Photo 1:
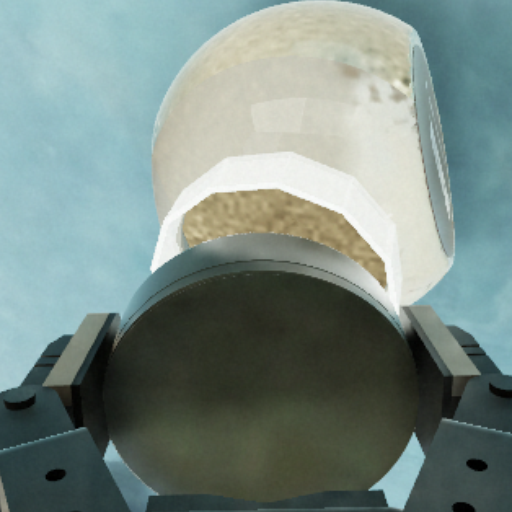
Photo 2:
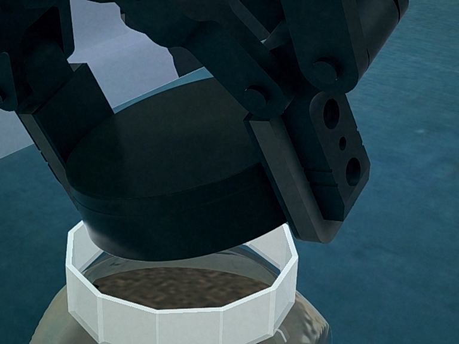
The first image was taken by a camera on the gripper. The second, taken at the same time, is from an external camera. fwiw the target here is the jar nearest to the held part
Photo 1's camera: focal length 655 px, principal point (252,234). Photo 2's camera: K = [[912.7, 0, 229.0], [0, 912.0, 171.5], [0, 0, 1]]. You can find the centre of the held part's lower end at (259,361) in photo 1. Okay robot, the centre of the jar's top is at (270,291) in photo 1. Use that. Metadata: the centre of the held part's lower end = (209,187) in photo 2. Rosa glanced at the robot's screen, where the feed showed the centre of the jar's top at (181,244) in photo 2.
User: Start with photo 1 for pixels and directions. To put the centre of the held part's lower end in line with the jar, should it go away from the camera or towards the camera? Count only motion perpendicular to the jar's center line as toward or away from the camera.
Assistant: Towards
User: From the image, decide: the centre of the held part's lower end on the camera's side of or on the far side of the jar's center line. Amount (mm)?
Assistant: 11.0 mm to the far side
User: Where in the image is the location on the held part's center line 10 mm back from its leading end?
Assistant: (260,389)
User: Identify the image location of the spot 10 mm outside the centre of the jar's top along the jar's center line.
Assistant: (260,320)
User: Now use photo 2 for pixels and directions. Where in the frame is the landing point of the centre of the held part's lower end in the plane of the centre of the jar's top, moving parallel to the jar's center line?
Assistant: (208,225)
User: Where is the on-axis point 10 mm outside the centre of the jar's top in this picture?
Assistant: (181,209)
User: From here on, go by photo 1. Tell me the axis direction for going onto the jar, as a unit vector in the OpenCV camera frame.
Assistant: [0.24, -0.56, 0.80]
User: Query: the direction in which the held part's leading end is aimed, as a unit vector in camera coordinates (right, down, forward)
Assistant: [-0.01, -0.43, 0.90]
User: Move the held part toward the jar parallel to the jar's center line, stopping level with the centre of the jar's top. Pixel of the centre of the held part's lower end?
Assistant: (270,327)
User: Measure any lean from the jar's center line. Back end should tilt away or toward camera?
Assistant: away
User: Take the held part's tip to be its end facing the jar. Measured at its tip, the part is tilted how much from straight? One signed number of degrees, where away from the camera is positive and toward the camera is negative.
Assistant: +13°
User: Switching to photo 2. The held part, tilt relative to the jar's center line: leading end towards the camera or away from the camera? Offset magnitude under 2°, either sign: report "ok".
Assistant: ok
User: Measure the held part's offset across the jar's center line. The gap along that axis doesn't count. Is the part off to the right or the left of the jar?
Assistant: It's off to the right.
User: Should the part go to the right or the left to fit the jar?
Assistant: It should go to the left.
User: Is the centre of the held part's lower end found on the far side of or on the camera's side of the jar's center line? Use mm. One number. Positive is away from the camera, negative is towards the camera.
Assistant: 9.1
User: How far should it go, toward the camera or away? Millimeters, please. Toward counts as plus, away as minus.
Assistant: +9.1 mm
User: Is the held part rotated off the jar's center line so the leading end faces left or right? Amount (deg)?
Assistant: 17° right
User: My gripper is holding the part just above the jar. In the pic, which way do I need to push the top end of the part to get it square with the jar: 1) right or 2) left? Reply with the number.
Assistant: 1
